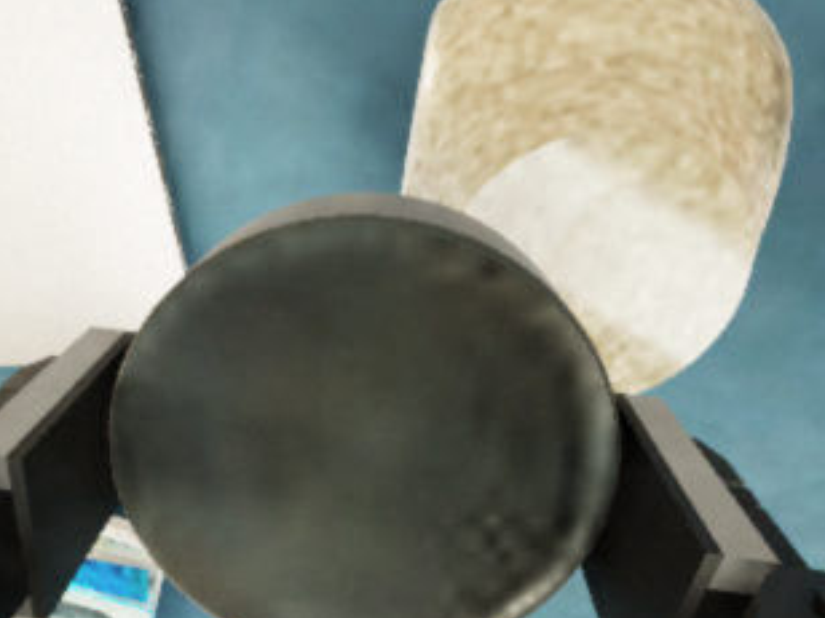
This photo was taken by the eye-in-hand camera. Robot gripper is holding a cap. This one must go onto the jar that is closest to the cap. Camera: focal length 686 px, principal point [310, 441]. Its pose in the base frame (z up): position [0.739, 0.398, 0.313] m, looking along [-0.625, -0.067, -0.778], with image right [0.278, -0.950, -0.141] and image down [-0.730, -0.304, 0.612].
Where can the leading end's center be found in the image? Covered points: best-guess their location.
[360, 417]
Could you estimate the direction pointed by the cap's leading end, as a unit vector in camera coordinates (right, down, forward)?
[0.11, -0.47, 0.88]
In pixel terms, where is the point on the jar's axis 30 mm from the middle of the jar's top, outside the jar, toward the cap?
[620, 374]
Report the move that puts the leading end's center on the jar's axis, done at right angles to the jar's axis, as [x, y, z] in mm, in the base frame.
[17.0, -34.4, 0.0]
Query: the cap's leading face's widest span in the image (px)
436
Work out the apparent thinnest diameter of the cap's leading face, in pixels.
393
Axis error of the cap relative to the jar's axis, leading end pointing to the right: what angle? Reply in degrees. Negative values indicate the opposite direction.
-4.1
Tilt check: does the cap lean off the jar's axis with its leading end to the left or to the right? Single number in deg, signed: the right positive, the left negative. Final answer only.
-4.1
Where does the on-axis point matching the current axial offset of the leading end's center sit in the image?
[631, 402]
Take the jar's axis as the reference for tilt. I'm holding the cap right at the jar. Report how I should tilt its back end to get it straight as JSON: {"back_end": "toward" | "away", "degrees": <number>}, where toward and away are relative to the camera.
{"back_end": "away", "degrees": 9.4}
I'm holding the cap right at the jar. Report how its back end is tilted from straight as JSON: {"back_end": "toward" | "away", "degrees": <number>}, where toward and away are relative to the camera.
{"back_end": "toward", "degrees": 9.4}
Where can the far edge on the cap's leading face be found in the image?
[396, 585]
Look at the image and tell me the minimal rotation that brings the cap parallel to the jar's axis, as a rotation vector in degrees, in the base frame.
[1, -10, 0]
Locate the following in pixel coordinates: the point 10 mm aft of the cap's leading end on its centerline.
[357, 449]
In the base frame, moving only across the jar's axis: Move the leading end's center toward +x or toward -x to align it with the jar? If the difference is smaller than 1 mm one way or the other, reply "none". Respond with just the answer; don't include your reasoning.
+x
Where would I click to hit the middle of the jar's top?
[585, 286]
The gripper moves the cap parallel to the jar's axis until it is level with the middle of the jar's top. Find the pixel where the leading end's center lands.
[376, 305]
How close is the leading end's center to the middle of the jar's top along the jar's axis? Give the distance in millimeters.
37.4 mm
